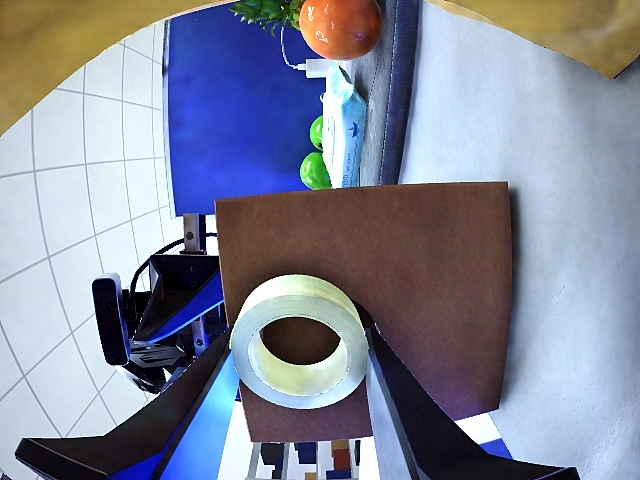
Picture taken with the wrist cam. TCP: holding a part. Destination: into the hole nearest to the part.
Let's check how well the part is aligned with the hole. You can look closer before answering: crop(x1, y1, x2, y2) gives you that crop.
crop(160, 190, 450, 480)
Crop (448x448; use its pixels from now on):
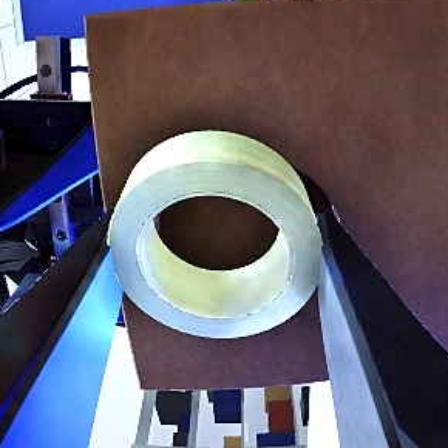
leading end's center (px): (216, 218)
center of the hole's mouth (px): (247, 248)
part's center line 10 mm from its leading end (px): (214, 241)
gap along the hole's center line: 4.4 mm
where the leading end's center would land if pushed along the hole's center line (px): (217, 212)

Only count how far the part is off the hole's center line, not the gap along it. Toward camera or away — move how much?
9.1 mm away from the camera.

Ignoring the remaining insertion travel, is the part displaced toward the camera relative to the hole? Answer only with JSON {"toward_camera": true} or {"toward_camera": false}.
{"toward_camera": true}

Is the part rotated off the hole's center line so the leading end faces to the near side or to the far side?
near side

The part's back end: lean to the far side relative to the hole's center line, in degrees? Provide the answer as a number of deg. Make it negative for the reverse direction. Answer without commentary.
10
